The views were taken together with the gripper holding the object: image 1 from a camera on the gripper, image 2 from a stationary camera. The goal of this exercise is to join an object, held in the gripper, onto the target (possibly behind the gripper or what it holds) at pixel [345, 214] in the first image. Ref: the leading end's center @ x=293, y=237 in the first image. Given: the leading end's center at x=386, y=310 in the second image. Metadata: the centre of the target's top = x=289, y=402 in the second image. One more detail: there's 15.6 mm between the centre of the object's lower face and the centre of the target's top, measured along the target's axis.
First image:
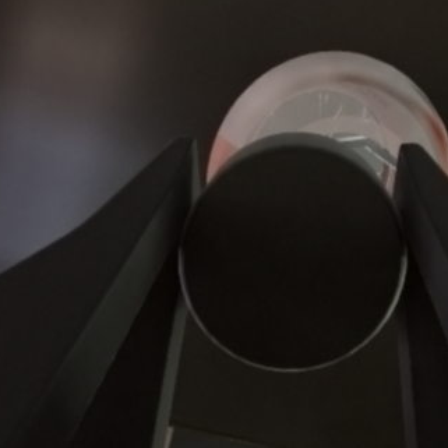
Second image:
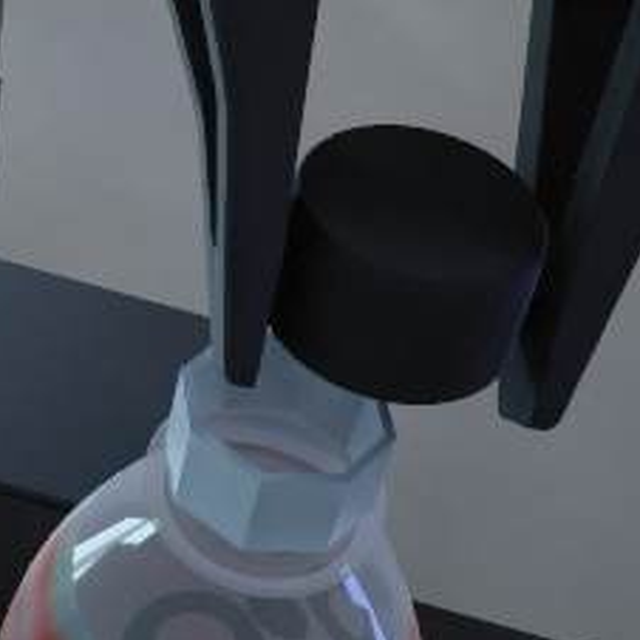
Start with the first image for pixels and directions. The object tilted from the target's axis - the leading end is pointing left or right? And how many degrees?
0°
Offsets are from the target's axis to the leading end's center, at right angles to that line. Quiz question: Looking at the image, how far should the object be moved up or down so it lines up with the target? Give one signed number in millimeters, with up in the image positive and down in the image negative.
+1.4 mm
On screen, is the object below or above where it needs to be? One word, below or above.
below
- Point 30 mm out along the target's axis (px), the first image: x=360, y=245
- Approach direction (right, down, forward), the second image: [-0.11, 0.75, 0.65]
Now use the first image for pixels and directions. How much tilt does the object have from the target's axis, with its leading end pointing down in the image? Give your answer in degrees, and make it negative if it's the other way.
-4
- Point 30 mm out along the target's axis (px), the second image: x=341, y=216
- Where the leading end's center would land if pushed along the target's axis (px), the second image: x=357, y=402
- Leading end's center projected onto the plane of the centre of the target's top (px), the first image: x=294, y=222
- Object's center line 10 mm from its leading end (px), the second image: x=406, y=243
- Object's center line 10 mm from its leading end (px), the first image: x=293, y=254
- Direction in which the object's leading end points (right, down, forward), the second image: [-0.12, 0.79, 0.60]
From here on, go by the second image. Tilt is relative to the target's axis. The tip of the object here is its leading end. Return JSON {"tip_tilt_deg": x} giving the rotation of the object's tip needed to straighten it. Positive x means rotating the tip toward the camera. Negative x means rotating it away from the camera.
{"tip_tilt_deg": -4}
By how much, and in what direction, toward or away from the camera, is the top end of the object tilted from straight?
4° away from the camera
